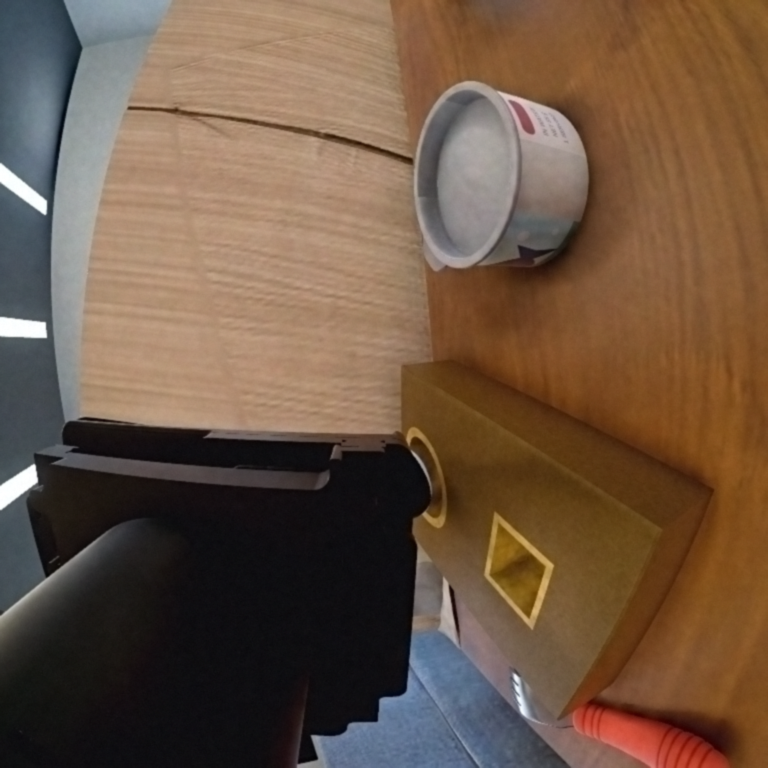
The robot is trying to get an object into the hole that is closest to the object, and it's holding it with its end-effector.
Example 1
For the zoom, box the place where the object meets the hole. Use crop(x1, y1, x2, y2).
crop(350, 420, 500, 570)
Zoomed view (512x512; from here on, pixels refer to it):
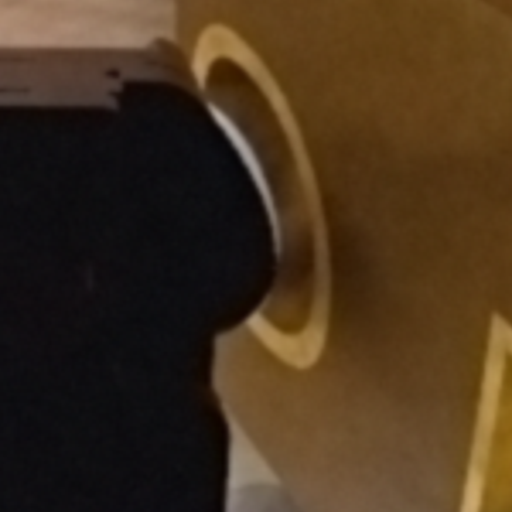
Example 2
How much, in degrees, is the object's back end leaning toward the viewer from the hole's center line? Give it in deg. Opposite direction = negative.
+20
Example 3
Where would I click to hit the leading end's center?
(206, 204)
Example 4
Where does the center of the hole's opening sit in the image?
(254, 195)
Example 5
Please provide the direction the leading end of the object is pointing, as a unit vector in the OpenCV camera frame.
[0.78, -0.04, 0.63]
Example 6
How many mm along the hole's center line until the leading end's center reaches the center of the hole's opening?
7.2 mm
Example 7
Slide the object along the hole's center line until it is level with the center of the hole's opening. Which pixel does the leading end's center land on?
(253, 193)
